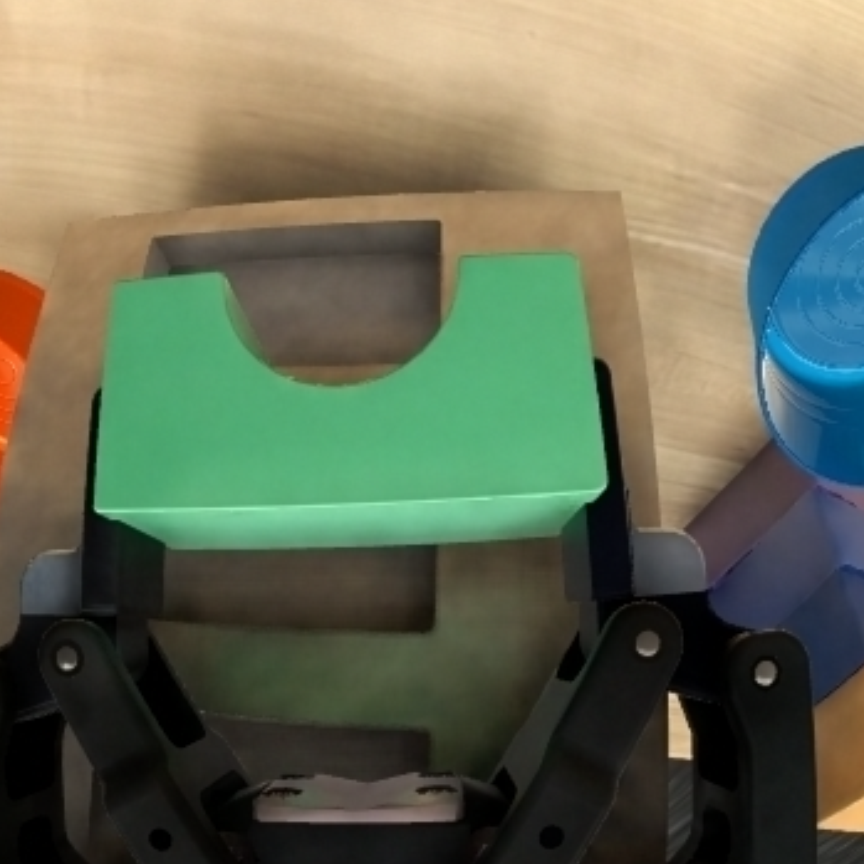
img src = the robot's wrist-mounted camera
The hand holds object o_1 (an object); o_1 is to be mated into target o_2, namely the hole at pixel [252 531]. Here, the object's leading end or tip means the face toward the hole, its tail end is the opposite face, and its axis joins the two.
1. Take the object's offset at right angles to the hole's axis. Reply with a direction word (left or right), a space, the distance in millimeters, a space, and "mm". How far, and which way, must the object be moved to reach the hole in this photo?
left 25.0 mm
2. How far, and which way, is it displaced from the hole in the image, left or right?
25.0 mm right
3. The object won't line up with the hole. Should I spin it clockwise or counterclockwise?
Spin it 4° clockwise.
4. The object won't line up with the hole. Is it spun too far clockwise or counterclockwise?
It's spun 4° too far counterclockwise.
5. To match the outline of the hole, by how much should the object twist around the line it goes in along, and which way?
Clockwise, 4°.
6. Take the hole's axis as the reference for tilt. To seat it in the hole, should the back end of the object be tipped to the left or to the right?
left
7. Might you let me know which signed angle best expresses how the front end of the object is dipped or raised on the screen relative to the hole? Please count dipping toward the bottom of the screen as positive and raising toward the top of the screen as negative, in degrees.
-6°
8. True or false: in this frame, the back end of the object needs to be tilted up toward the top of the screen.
True
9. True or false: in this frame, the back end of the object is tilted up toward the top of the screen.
False
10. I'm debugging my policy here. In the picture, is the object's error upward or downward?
Upward
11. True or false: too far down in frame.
False
